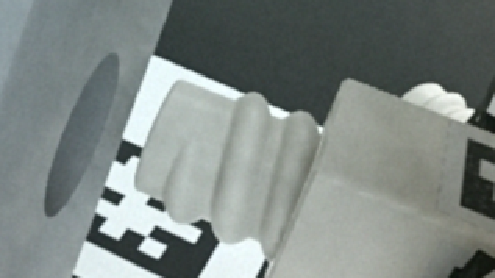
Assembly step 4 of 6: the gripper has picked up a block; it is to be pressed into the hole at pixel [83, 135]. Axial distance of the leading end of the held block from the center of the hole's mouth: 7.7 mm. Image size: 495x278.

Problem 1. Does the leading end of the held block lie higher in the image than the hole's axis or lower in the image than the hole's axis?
Higher

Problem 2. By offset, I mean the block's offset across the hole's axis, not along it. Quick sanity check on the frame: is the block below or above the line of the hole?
Above

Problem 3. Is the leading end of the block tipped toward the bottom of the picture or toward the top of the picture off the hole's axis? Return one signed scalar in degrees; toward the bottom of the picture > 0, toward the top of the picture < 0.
0

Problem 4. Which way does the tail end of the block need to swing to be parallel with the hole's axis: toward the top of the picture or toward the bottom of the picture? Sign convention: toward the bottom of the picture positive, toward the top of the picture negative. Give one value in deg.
0

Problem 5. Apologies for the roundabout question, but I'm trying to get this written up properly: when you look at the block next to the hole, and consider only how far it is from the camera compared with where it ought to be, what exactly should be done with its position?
Move it closer to the camera

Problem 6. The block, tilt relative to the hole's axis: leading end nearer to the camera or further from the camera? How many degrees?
Nearer, 1 degree
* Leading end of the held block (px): [156, 133]
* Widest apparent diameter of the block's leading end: 120 px
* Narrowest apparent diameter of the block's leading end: 15 px
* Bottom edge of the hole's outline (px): [50, 217]
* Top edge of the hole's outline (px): [116, 53]
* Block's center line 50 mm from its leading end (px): [447, 252]
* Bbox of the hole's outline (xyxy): [44, 52, 119, 217]
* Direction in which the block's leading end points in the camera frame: [-0.91, -0.36, 0.17]
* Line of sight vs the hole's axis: 78 degrees
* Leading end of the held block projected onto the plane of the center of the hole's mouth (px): [114, 116]
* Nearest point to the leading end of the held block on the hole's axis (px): [130, 154]
